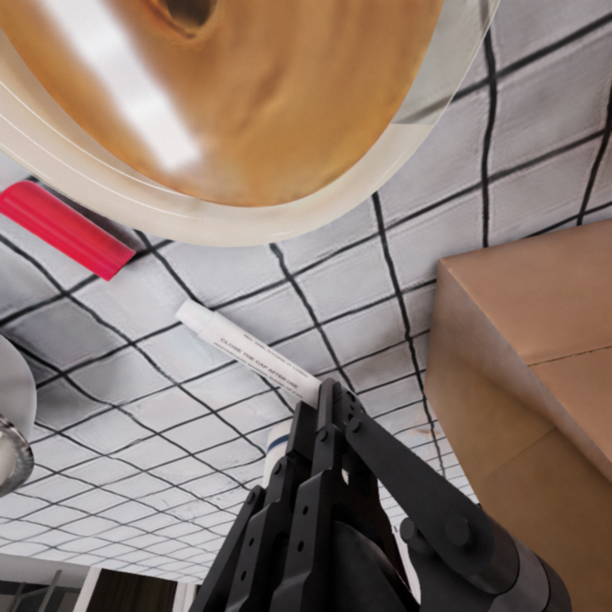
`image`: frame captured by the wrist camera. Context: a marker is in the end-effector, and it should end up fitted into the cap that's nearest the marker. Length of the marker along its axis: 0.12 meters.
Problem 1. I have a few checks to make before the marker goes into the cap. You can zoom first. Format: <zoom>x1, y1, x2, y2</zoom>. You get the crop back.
<zoom>100, 180, 320, 400</zoom>
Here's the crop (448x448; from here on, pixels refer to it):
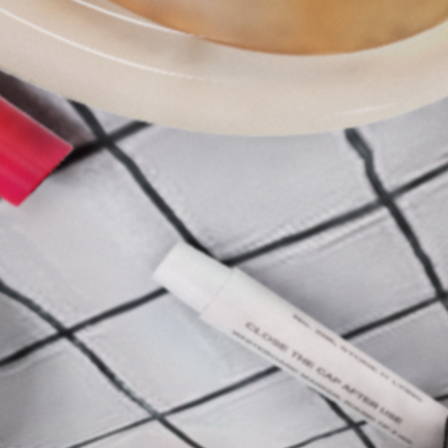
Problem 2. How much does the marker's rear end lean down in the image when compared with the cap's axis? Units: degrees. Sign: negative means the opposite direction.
-1
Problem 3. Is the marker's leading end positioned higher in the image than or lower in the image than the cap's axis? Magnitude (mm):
0 mm
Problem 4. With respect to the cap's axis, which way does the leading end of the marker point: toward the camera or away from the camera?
away
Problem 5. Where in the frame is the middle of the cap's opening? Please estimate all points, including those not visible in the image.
[46, 177]
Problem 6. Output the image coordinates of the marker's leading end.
[165, 258]
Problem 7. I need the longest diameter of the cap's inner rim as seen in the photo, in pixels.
68
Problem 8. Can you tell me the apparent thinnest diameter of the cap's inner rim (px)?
1
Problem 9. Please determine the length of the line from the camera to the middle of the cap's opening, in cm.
13.2 cm
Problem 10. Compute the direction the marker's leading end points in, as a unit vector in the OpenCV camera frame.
[-0.75, -0.58, -0.31]
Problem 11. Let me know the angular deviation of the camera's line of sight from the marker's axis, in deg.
87
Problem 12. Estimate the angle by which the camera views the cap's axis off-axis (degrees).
89
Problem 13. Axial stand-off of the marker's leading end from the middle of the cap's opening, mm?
29 mm
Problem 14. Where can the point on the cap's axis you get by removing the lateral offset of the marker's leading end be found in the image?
[170, 260]
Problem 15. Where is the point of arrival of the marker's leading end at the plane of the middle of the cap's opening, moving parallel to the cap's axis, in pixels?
[45, 178]
